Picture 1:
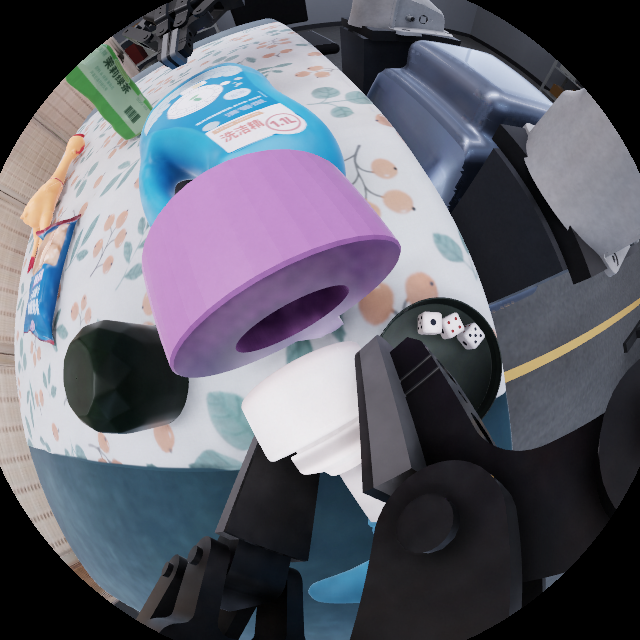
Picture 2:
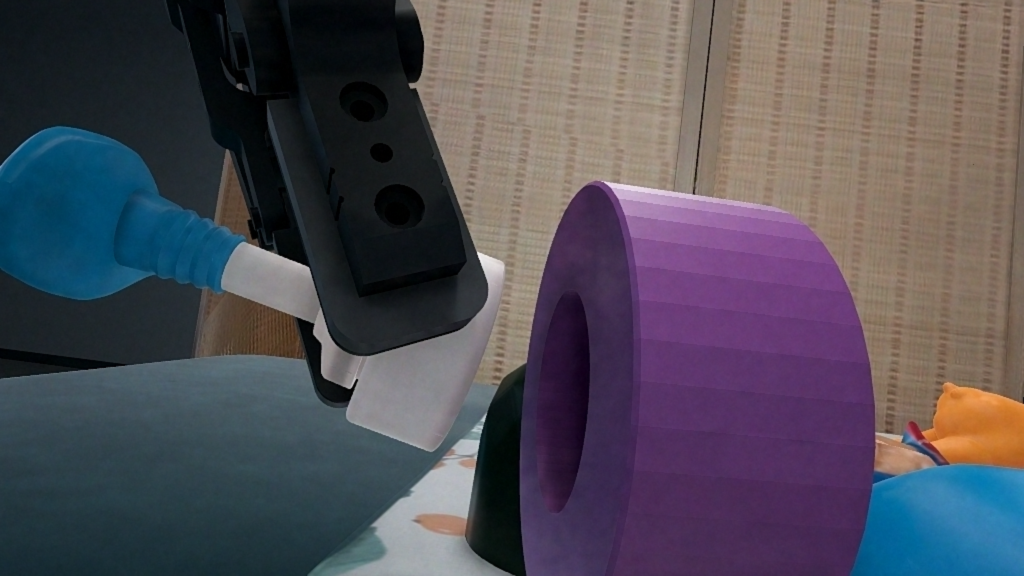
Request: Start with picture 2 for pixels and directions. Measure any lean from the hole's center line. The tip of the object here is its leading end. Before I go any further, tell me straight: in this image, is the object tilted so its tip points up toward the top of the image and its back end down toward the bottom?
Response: No
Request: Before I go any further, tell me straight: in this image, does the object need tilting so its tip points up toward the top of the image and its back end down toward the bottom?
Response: Yes
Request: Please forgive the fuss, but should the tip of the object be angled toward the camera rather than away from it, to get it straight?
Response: Yes
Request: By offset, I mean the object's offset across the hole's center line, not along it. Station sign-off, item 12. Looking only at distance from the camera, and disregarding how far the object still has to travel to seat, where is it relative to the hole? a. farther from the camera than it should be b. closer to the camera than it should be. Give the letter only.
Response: a
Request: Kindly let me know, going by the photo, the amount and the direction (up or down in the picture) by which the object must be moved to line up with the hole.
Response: Down, 5.7 mm
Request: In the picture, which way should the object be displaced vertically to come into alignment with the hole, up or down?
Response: Down
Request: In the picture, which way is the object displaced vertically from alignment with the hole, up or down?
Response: Up
